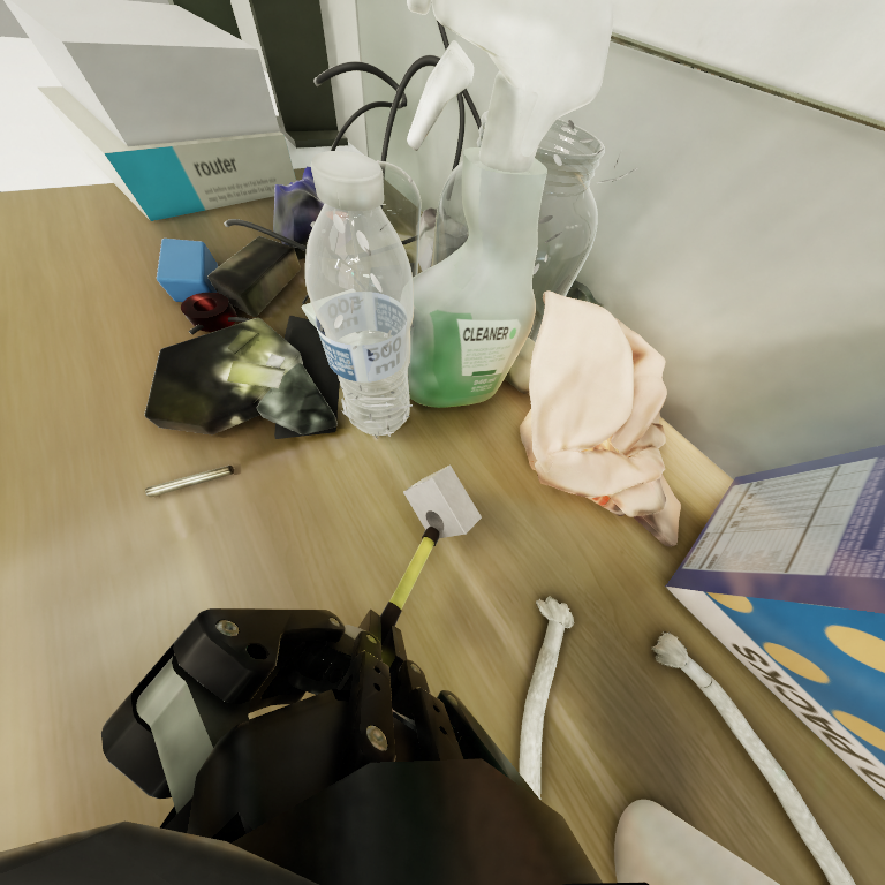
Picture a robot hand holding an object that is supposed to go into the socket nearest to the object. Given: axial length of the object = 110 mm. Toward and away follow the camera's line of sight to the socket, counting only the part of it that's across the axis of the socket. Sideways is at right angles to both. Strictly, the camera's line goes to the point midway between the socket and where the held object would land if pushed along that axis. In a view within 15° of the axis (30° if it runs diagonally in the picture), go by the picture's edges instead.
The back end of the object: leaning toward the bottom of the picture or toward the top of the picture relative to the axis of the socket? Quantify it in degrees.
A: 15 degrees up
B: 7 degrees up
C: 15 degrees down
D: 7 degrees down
C
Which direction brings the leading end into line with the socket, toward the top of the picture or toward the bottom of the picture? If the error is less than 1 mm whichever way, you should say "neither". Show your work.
Leading end at (434, 531), socket at (434, 521)
Gap along the axis ≈ 3.4 mm
Pushed straight in, it lands at (437, 528)
Its miss has a component of 7.0 px toward the bottom of the picture
Scale that way ≈ 1.38 px/mm
Offset = 7.0 / 1.38 = 5.1 mm
Final answer: Up
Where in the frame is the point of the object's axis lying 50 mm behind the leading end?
(393, 596)
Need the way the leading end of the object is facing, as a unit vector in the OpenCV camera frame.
[0.48, -0.58, 0.66]
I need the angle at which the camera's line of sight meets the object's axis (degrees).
65 degrees
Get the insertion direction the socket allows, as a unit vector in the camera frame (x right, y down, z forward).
[0.64, -0.37, 0.68]
